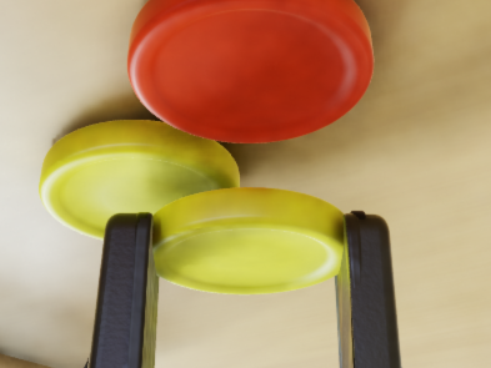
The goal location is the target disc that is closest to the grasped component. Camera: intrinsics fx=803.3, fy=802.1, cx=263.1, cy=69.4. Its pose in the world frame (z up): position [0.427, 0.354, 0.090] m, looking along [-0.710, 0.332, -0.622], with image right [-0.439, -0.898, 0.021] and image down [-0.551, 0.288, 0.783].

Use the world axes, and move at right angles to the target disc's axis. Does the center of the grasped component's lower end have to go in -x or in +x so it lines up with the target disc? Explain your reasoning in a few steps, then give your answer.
Move right ≈ -17.2 mm, along [-0.51, -0.86, 0.00]
Move away from the camera ≈ 1.2 mm, along [-0.86, 0.51, 0.00]
x: -17.2 × -0.51 + 1.2 × -0.86 = 7.7 mm
Final answer: +x
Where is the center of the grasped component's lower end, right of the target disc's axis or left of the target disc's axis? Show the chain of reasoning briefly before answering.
Leading end at (248, 228), target disc at (140, 203)
Gap along the axis ≈ 4.7 mm
Pushed straight on, it lands at (248, 202)
Its miss has a component of 108.0 px right
Scale that way ≈ 6.29 px/mm
Offset = 108.0 / 6.29 = 17.2 mm
Final answer: Right
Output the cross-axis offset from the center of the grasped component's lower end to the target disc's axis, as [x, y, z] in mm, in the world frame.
[7.8, 15.3, 0.0]
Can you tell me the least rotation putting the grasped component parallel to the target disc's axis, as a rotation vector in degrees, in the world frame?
[2, 4, 0]
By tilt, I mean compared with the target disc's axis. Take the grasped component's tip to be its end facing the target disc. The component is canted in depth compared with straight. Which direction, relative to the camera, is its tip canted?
Toward the camera
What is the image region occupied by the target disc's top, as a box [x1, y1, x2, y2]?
[37, 149, 239, 247]
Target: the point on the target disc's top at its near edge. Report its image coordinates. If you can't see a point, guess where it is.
(136, 148)
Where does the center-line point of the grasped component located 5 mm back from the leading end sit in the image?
(248, 259)
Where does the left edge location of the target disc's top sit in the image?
(37, 200)
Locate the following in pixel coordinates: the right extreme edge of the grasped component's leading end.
(348, 229)
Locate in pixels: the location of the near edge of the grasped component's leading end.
(256, 184)
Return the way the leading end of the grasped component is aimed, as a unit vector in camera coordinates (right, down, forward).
[-0.02, -0.83, 0.55]
